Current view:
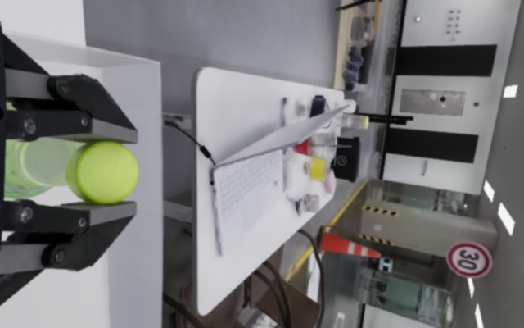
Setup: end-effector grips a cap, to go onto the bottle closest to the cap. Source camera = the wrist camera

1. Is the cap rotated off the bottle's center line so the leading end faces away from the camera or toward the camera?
Away

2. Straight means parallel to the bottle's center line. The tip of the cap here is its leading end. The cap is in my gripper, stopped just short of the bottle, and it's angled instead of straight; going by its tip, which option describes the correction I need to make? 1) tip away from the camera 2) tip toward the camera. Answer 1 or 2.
2

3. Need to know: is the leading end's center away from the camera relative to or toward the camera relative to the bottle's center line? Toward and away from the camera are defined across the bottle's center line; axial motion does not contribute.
Away

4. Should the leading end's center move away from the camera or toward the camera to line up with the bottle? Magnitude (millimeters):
Toward, 6.0 mm

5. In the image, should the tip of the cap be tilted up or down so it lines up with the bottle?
up

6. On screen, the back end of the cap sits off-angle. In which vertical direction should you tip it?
Down

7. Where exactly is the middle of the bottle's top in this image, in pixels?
(64, 161)

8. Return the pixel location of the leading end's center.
(99, 172)

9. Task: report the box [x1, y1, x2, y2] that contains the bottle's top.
[36, 135, 89, 186]

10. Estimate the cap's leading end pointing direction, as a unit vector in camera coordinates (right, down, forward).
[-0.76, 0.02, 0.65]

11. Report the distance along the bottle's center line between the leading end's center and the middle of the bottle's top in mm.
19.0 mm

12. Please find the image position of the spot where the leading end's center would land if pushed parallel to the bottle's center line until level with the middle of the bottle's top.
(75, 166)

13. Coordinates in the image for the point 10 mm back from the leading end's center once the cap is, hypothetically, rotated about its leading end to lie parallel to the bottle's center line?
(113, 175)
